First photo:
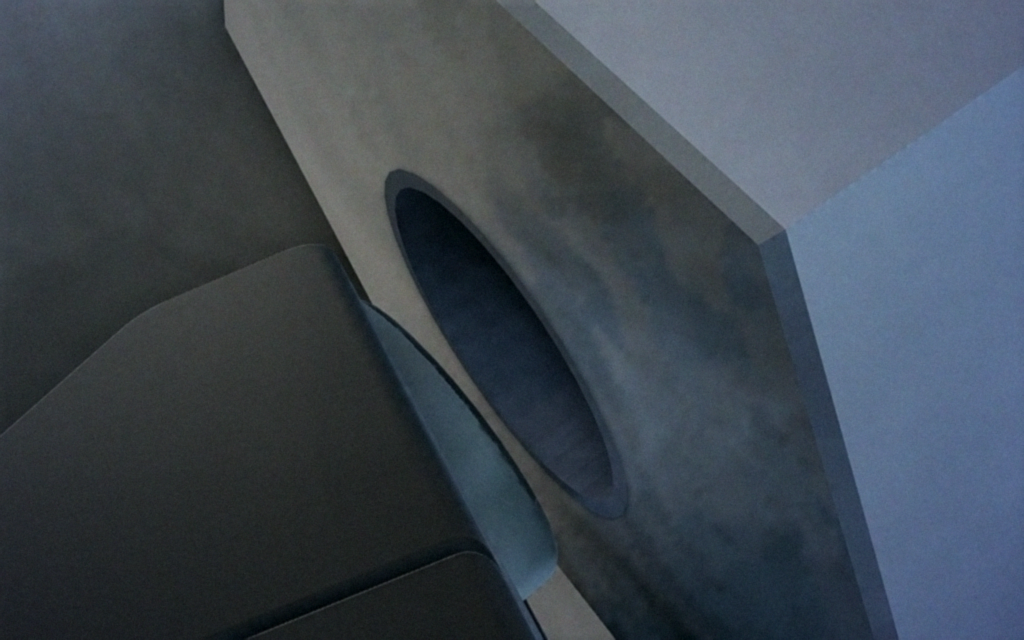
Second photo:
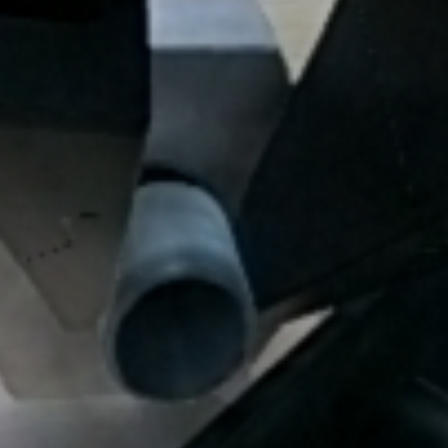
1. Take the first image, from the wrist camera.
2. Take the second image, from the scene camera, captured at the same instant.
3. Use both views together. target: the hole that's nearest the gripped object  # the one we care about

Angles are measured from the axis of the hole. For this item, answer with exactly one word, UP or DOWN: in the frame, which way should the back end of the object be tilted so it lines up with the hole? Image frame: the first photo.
UP

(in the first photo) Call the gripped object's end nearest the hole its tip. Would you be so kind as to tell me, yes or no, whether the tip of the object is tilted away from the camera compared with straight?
Yes

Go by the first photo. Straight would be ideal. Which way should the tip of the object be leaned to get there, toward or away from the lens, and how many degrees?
Toward the lens, 2°

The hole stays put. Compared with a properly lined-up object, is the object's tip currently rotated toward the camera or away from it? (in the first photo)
The tip is rotated 2° away from the camera.

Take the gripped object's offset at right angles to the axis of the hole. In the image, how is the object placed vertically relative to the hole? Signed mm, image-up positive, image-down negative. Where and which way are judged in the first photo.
-2 mm

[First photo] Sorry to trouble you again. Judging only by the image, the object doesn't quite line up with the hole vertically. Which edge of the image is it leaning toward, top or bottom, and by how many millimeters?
Bottom, 2 mm
